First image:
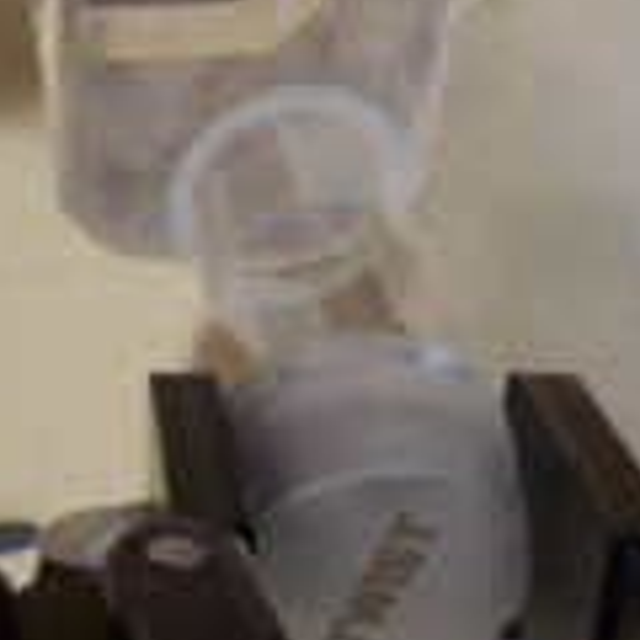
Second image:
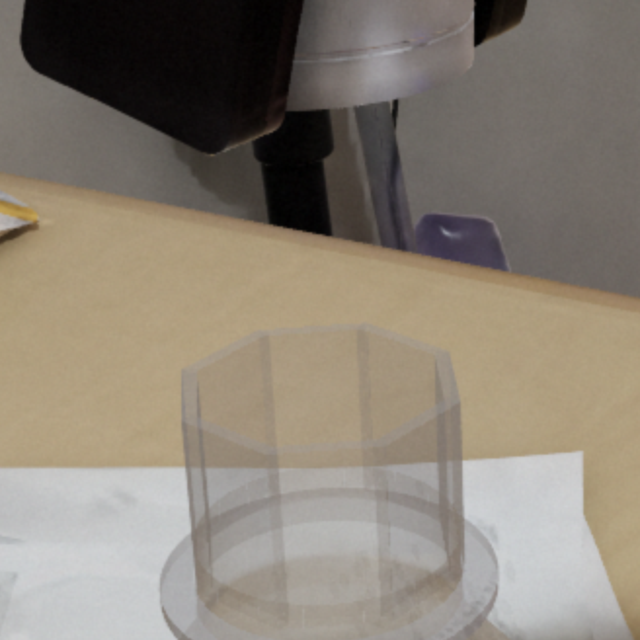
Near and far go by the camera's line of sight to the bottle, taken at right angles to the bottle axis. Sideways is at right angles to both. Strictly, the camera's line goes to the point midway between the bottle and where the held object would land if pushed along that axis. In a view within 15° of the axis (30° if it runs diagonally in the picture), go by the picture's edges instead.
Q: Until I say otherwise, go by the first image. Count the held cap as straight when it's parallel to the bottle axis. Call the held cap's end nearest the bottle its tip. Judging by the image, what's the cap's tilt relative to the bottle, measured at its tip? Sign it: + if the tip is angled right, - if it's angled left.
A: 5°
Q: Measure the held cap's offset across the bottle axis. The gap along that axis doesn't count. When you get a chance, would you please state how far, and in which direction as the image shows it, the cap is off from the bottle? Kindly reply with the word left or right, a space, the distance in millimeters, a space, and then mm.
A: left 3 mm
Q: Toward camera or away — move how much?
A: 2 mm toward the camera.
